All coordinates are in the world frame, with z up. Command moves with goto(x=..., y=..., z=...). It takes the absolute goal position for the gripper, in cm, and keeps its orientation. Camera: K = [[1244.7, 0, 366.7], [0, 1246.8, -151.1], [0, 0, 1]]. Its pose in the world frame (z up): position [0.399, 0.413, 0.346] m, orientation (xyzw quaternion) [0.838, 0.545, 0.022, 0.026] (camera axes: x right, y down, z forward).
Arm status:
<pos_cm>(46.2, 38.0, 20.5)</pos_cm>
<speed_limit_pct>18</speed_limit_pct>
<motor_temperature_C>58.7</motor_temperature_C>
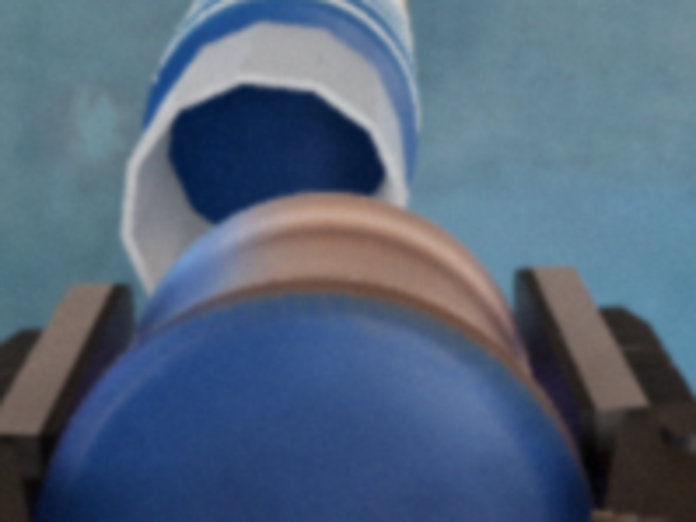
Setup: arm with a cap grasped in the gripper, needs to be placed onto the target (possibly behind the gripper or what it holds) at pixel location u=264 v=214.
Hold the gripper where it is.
goto(x=46.2, y=38.0, z=20.5)
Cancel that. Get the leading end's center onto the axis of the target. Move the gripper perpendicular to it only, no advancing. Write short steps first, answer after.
Now at (46.2, 38.0, 20.5)
Move by (-1.3, -0.5, 0.0)
x: 46.2 - 1.3 = 44.9
y: 38.0 - 0.5 = 37.5
z: 20.5 + 0.0 = 20.5
Answer: goto(x=44.9, y=37.5, z=20.5)
